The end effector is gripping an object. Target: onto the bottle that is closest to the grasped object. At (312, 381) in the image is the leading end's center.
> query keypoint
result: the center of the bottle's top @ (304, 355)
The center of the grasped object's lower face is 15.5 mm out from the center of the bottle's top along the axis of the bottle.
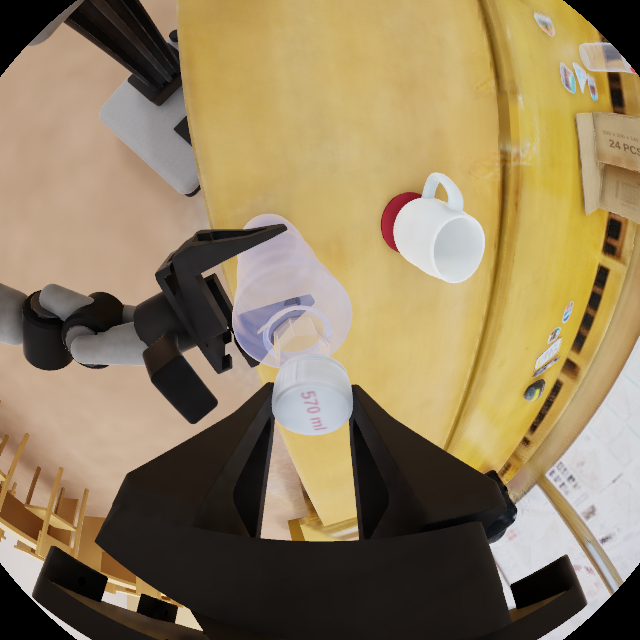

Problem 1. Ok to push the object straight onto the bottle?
No. Tilt the object's rear end 12 degrees right and 5 degrees away from the camera, pivoting on its leading end. Move the object 3 mm toward the camera. Then guide it straight on.
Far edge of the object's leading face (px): (320, 405)
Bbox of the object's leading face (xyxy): [276, 352, 348, 406]
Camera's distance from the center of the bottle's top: 13.4 cm
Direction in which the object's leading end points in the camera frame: [-0.01, -0.48, 0.88]
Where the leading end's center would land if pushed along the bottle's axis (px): (305, 360)
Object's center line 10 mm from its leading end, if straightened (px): (317, 397)
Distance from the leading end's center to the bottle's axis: 3 mm
